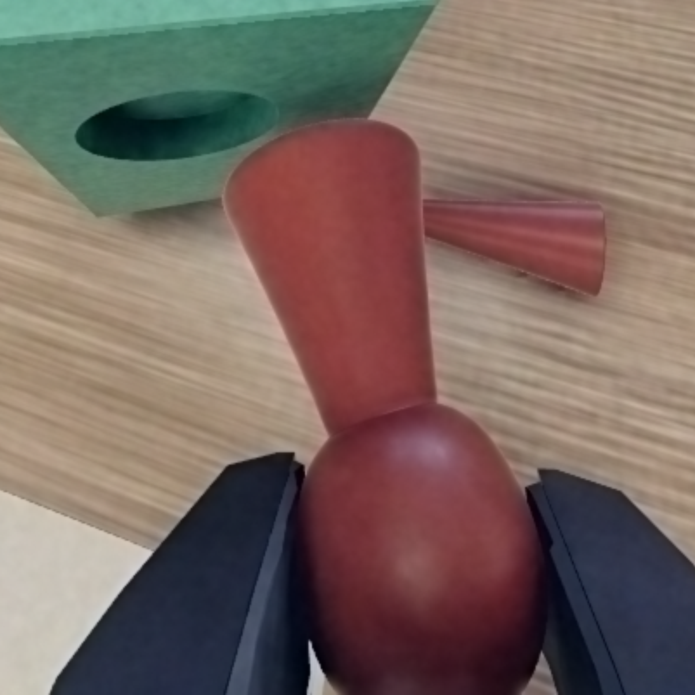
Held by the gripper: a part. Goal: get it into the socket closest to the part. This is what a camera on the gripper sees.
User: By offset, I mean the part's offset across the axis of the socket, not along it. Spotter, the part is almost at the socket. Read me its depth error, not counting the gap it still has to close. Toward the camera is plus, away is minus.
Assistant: +3.6 mm
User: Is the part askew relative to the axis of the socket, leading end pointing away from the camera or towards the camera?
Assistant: Away
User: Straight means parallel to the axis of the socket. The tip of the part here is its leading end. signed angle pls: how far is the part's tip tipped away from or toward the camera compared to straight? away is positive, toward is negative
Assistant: +16°
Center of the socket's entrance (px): (182, 129)
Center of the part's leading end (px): (321, 172)
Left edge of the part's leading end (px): (222, 192)
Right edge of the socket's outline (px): (279, 114)
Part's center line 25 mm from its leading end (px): (355, 304)
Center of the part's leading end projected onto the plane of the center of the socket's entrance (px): (308, 104)
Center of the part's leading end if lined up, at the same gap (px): (187, 200)
